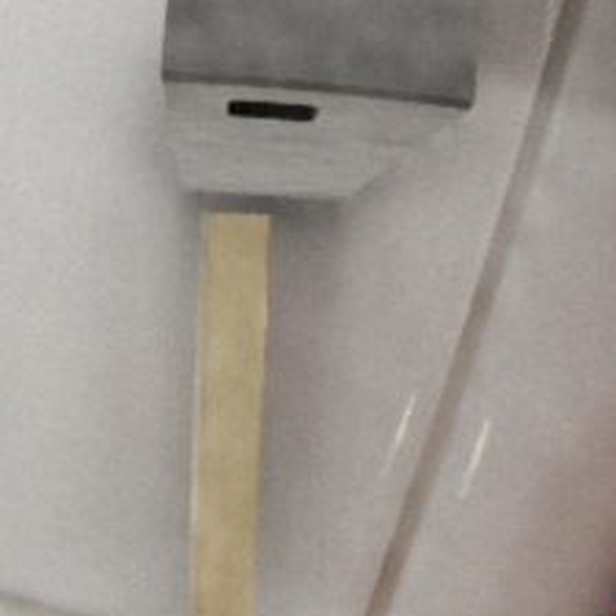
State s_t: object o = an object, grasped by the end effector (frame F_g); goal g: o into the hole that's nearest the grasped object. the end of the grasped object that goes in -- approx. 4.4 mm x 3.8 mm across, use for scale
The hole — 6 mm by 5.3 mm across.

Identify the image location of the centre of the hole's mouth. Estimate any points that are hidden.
x=272, y=111

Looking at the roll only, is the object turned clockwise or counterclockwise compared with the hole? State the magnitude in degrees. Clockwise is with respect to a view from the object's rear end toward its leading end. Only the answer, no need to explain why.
clockwise, 10°

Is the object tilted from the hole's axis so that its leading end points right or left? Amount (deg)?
left, 1°

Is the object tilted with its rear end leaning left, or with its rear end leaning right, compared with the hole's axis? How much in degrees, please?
right, 1°

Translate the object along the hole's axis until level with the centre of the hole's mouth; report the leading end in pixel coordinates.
x=242, y=116

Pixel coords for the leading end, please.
x=235, y=213

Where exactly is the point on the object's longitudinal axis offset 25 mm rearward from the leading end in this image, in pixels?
x=221, y=552

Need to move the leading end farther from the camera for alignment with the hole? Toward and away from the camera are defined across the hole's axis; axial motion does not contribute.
no

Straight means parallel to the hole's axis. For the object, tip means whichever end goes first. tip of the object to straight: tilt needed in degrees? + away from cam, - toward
+7°

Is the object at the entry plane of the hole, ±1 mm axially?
no

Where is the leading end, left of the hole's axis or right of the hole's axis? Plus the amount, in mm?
left, 2.0 mm

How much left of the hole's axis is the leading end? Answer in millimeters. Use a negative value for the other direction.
+2.0

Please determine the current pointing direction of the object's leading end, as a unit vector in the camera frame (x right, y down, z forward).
[0.06, -0.94, -0.33]

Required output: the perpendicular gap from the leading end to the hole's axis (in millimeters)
3.2 mm
